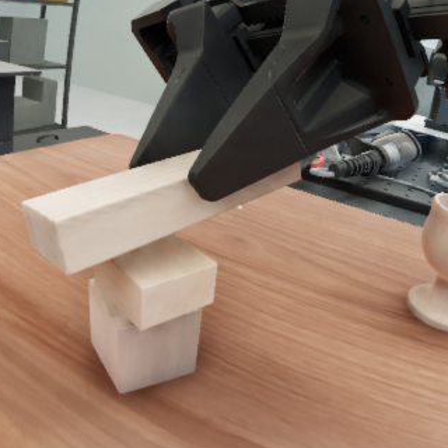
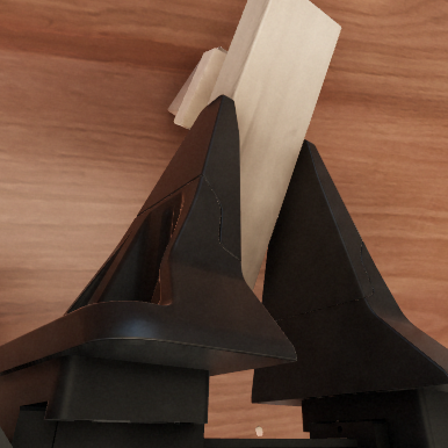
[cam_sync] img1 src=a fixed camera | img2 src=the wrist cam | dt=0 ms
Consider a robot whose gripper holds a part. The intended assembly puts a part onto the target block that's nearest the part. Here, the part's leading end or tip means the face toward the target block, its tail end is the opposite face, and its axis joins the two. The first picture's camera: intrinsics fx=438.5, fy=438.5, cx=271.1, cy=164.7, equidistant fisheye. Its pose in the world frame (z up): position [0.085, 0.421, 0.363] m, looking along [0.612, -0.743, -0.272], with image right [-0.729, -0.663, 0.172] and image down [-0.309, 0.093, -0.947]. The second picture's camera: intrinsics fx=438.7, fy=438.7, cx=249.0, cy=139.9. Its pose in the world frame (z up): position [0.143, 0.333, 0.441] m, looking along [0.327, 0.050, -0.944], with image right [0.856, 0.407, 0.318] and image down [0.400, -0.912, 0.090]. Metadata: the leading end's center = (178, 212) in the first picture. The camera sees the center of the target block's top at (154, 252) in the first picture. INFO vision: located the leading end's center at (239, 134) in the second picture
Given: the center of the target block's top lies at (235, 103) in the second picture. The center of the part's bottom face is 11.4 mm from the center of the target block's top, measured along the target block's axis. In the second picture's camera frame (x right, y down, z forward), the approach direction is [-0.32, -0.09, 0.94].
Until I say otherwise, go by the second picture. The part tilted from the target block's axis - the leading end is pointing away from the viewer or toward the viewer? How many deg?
15 degrees toward
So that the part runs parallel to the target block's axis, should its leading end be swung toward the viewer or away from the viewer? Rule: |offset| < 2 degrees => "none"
away
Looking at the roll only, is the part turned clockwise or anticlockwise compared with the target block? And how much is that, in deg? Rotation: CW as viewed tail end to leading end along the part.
0 degrees
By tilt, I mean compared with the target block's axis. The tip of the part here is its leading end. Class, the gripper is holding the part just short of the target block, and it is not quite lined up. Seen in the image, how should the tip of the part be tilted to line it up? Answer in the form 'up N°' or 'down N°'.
up 4°
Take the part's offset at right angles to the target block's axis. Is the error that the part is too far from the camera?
No
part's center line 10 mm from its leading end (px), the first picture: (173, 181)
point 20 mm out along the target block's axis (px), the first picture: (159, 193)
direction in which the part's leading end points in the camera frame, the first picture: [0.10, 0.97, 0.23]
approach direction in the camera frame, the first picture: [-0.17, 0.95, 0.27]
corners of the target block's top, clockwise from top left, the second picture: (215, 45), (288, 84), (255, 159), (178, 124)
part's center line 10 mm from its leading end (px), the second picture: (257, 135)
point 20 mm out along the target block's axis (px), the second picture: (254, 104)
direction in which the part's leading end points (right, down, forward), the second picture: [-0.57, -0.05, 0.82]
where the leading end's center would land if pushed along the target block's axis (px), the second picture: (229, 131)
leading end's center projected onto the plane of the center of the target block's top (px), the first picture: (175, 243)
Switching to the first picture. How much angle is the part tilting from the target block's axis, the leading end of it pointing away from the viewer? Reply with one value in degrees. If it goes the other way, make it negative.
-6
